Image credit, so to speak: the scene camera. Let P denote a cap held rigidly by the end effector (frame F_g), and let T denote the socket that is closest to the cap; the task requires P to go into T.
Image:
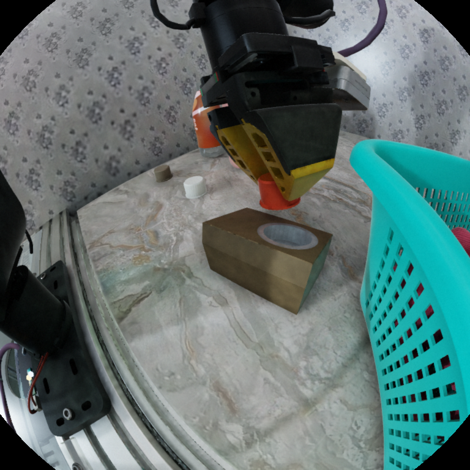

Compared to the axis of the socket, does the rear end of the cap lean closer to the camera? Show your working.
If it were straight, the cap would be seen about 77° from end-on
It's seen about 67° from end-on
Its rear end leans 77 - 67 = 10° closer to the camera, so its leading end points farther from the camera
Answer: Yes
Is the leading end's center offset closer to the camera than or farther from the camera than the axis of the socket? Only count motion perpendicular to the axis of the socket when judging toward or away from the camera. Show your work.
Leading end at (280, 201), socket at (288, 234)
Gap along the axis ≈ 17.3 mm
Pushed straight in, it lands at (276, 221)
Its miss has a component of 10.6 px farther from the camera
Scale that way ≈ 0.46 px/mm
Offset = 10.6 / 0.46 = 23.0 mm
Answer: Farther
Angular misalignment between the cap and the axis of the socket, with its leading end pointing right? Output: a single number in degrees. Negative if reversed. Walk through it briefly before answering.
Leading end at (280, 201)
10 mm back along its center line: (278, 189)
If it were straight, that would be at (281, 188)
The difference has a component of 3.1 px left
At about 1.29 px/mm, that's 3.1 / 1.29 = 2.4 mm
Its rear end leans asin(2.4 / 10) = 14° that way, so its leading end points right
Answer: 14
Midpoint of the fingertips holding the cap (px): (280, 196)
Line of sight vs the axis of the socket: 68°
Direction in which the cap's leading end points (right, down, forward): [0.21, 0.84, 0.51]
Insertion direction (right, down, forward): [-0.08, 0.91, 0.41]
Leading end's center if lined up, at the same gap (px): (292, 211)
